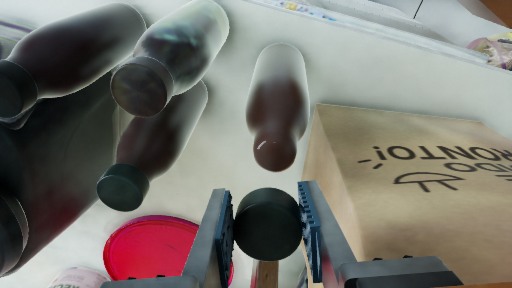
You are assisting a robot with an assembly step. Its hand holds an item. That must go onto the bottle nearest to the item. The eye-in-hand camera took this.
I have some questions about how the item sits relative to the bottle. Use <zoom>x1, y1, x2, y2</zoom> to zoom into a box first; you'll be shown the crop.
<zoom>180, 128, 340, 288</zoom>
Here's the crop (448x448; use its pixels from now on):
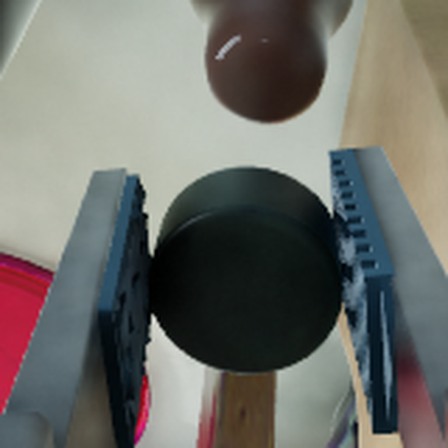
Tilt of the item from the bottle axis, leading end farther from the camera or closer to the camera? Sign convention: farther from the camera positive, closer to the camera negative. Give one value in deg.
+11
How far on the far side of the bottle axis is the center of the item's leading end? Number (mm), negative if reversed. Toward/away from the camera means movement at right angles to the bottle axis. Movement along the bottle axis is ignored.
+4.4
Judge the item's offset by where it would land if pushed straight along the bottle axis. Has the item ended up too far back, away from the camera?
Yes
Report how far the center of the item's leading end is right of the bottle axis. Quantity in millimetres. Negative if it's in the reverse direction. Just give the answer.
-1.2
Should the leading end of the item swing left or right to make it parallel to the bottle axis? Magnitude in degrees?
Left, 1°
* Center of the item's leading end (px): (249, 245)
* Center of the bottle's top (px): (264, 83)
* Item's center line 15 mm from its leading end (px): (244, 296)
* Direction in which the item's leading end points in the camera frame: [0.09, -0.33, 0.94]
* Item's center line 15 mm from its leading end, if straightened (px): (244, 310)
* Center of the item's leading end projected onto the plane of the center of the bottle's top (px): (258, 100)
